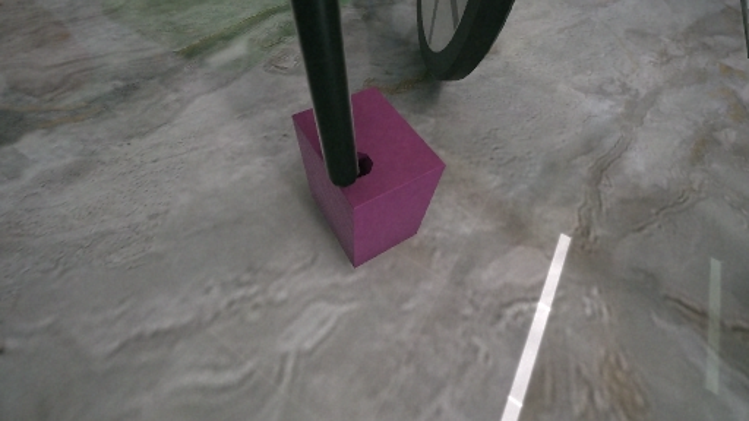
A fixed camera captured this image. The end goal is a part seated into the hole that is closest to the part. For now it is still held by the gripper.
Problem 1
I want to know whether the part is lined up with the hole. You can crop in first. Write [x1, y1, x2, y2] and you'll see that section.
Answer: [230, 60, 410, 240]
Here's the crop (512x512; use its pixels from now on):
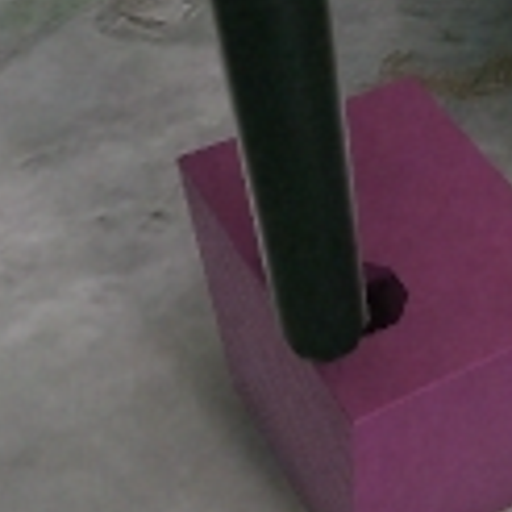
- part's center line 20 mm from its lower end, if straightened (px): (316, 183)

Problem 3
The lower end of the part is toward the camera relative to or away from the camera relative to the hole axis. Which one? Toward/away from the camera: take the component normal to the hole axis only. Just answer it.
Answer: toward
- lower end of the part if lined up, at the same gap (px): (360, 290)
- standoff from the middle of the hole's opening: 1.0 mm
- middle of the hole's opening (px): (360, 296)

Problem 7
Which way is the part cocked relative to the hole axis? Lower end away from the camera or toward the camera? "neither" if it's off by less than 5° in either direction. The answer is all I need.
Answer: toward

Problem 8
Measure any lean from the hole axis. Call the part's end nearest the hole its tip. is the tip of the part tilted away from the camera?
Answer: no
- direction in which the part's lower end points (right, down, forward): [0.05, 0.68, 0.73]
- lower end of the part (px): (326, 341)
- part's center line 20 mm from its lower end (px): (294, 148)

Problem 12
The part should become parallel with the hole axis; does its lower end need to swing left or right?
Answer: left
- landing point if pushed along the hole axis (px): (326, 347)
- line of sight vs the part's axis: 50°
